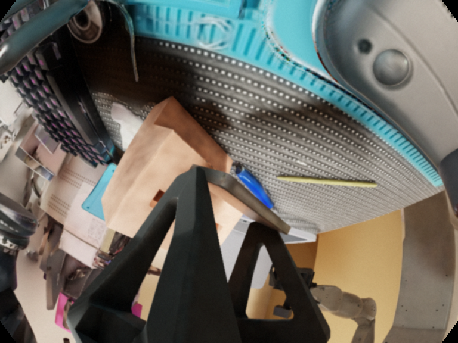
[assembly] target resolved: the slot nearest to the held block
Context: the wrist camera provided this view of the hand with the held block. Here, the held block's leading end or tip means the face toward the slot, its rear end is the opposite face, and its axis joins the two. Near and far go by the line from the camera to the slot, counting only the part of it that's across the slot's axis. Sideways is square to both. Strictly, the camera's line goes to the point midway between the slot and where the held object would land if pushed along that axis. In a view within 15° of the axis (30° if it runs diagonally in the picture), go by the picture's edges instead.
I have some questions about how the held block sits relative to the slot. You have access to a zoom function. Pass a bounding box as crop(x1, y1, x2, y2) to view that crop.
crop(80, 60, 280, 260)
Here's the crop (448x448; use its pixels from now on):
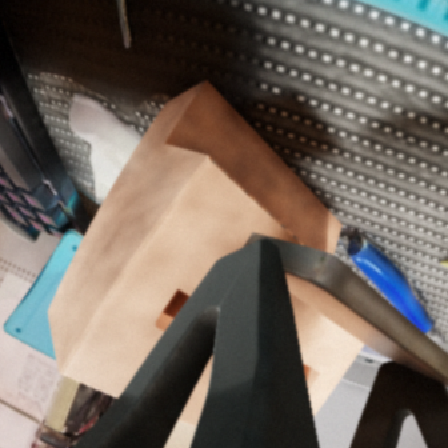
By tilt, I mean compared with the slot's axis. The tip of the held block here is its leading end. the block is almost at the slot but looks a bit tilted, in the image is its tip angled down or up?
its tip is angled down.
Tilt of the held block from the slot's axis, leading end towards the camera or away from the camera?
away
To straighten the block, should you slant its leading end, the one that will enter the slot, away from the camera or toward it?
toward
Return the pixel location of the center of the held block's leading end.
(323, 305)
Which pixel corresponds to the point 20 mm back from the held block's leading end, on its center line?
(382, 329)
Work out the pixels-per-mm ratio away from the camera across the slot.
2.6
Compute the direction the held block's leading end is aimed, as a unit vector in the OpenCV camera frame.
[-0.63, -0.15, 0.76]
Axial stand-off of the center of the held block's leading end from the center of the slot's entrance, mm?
17.8 mm
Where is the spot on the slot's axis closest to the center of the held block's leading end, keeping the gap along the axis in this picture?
(285, 388)
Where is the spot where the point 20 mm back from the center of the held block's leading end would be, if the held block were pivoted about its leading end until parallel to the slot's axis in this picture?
(382, 341)
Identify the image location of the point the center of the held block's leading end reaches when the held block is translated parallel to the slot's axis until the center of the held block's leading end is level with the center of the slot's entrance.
(282, 279)
